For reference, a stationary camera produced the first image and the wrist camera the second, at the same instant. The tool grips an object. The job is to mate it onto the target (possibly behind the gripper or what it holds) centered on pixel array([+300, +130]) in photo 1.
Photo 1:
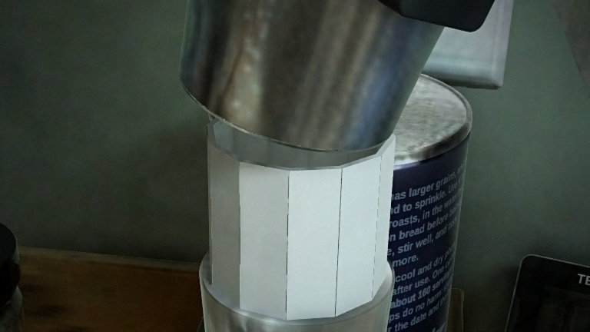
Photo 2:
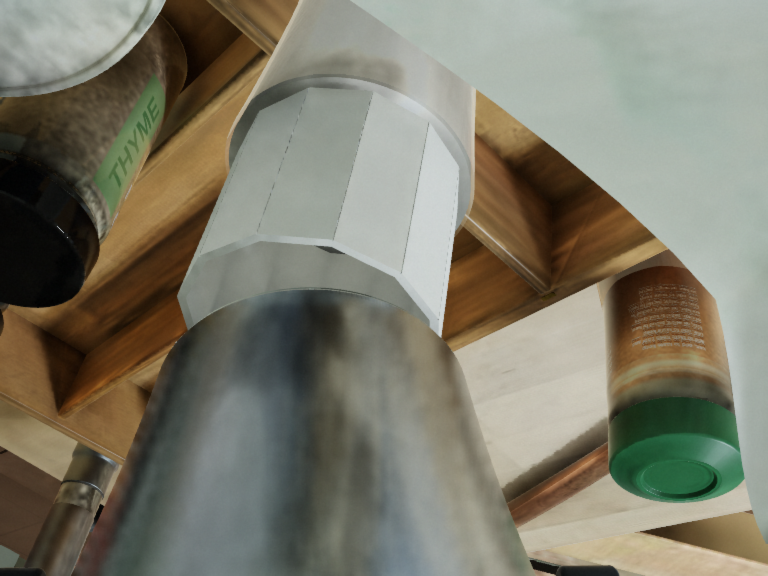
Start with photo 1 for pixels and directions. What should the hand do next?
Tilt the object's rear end 14 degrees left and 3 degrees farther from the camera, pivoting on its leading end. Move the object 3.1 mm right and 5.6 mm farther from the camera. Then push it straight on.
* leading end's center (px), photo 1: [287, 96]
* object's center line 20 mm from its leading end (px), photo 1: [312, 10]
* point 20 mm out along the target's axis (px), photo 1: [302, 46]
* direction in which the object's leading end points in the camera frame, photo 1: [-0.26, 0.85, 0.45]
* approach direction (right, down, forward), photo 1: [-0.02, 0.91, 0.42]
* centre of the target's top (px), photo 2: [308, 330]
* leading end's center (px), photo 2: [313, 406]
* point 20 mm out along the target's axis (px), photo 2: [280, 436]
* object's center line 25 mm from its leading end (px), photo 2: [309, 542]
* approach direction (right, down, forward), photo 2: [0.14, -0.73, 0.67]
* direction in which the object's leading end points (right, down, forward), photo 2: [-0.04, -0.62, 0.78]
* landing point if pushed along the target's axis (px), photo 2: [326, 354]
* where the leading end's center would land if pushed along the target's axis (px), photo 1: [286, 140]
